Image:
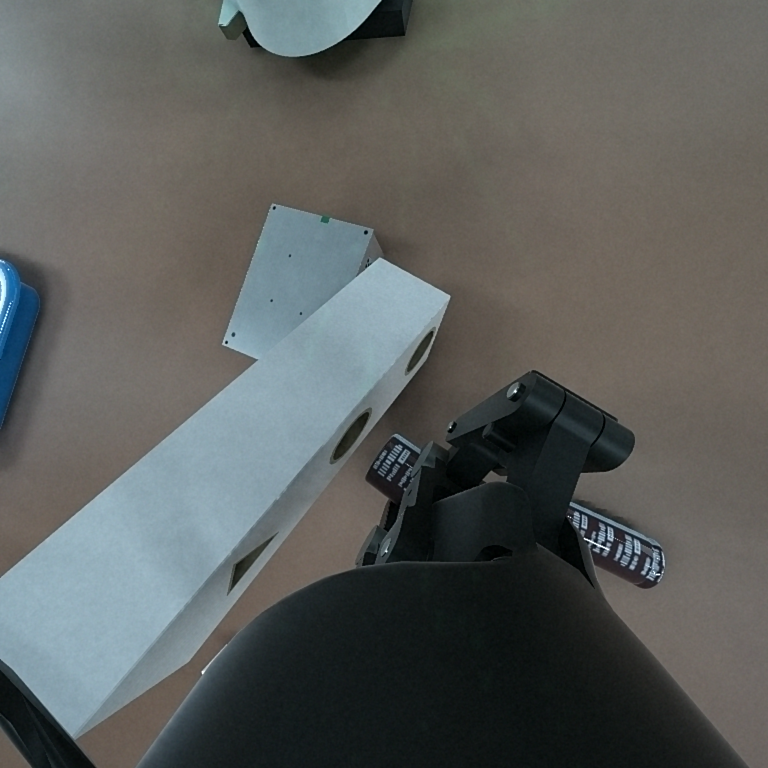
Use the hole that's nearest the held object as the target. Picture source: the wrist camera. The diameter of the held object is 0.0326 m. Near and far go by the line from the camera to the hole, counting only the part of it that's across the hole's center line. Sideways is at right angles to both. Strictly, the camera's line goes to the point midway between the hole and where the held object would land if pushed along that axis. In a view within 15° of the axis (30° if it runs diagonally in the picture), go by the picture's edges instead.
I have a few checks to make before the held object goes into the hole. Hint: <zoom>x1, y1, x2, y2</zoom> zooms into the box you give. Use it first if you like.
<zoom>310, 370, 460, 520</zoom>
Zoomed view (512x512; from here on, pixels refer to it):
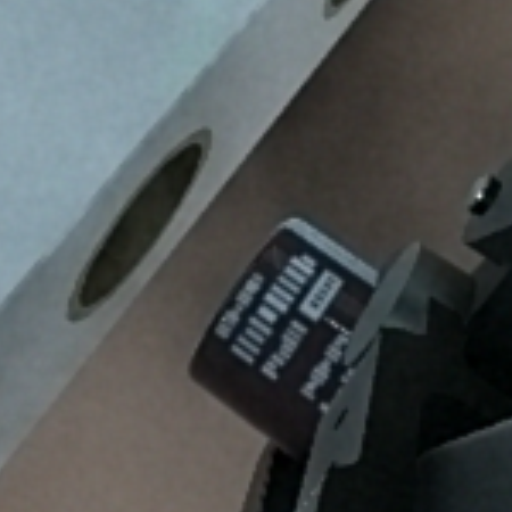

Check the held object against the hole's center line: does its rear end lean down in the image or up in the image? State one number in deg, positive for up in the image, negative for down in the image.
0

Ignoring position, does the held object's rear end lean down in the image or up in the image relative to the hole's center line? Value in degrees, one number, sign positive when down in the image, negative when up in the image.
0

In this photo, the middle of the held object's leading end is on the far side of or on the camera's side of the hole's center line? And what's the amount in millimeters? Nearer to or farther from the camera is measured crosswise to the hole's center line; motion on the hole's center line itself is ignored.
Unclear from this view: probably between 7.0 mm to the camera's side and 5.0 mm to the far side. A closer look or another angle would help.

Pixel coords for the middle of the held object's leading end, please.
(239, 293)

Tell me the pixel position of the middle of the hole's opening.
(143, 224)

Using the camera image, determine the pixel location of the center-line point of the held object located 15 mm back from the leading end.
(312, 346)

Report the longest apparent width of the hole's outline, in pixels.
200

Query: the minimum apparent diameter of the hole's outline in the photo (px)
41

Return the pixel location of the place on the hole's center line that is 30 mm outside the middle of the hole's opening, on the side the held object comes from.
(285, 328)

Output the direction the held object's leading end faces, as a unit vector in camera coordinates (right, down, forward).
[-0.82, -0.53, 0.23]

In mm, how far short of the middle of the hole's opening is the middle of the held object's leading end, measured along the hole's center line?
20.2 mm

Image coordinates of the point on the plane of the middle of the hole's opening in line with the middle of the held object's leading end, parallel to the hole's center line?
(147, 225)

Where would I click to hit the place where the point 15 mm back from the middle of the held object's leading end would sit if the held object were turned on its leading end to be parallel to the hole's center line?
(312, 346)

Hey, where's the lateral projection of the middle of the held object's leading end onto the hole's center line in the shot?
(237, 293)
